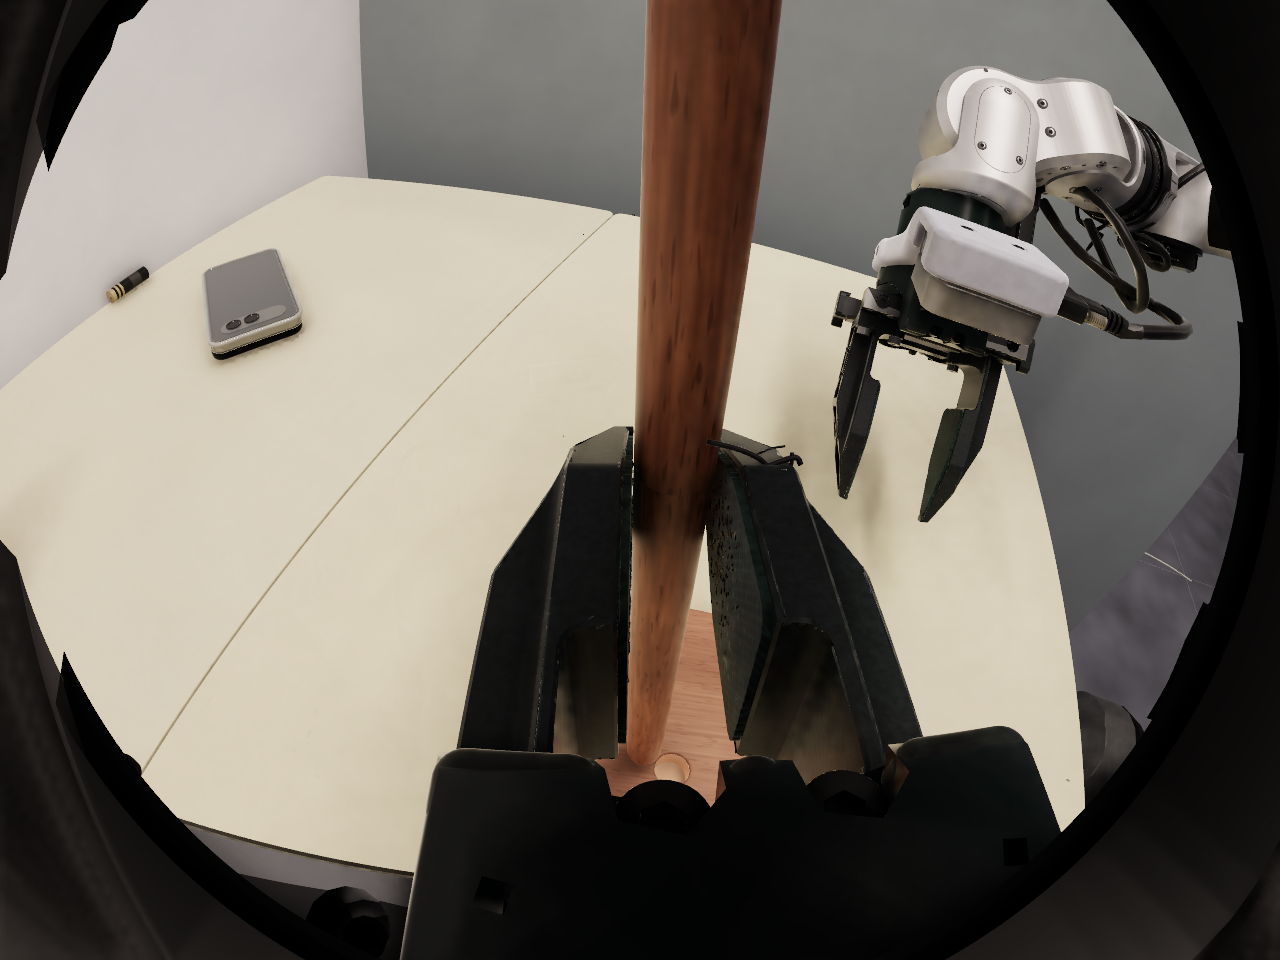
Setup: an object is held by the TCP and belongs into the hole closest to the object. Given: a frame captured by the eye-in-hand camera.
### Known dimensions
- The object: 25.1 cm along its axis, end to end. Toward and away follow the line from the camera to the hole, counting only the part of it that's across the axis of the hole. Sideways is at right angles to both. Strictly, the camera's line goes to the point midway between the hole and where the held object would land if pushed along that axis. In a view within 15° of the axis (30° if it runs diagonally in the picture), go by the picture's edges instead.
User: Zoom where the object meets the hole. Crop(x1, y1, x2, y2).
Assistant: crop(580, 700, 720, 840)
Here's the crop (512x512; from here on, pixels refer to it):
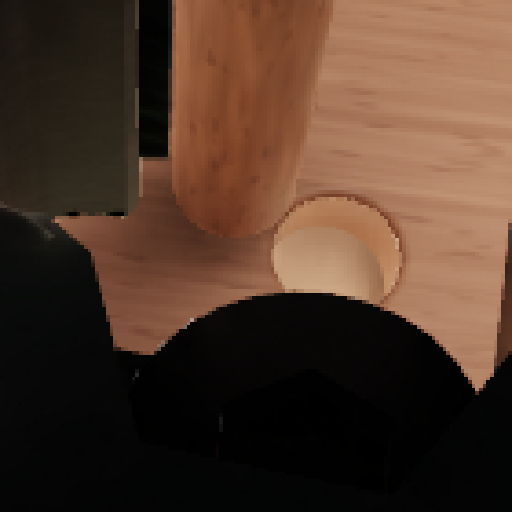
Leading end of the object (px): [234, 180]
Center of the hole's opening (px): [337, 252]
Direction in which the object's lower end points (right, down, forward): [-0.02, 0.64, 0.76]
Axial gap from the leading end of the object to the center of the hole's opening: 6.0 mm
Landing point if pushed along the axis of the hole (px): [227, 201]

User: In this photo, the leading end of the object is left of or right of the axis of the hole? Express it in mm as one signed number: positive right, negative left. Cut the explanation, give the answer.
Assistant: -12.0

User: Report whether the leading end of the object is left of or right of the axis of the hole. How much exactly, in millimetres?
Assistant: 12.0 mm left

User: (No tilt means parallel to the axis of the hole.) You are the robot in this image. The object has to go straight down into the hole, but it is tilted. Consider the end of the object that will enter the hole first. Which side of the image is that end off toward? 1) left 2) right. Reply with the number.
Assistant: 2

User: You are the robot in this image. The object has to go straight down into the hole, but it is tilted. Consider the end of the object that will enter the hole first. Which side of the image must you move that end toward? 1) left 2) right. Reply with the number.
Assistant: 1

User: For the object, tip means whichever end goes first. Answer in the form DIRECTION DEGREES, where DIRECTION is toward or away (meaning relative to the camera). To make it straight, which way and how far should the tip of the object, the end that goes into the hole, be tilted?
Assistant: toward 6

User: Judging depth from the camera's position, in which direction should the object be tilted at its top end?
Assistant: Away from the camera's position

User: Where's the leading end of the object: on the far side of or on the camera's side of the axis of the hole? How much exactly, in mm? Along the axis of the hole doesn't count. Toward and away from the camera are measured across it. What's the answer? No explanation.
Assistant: 1.0 mm to the far side
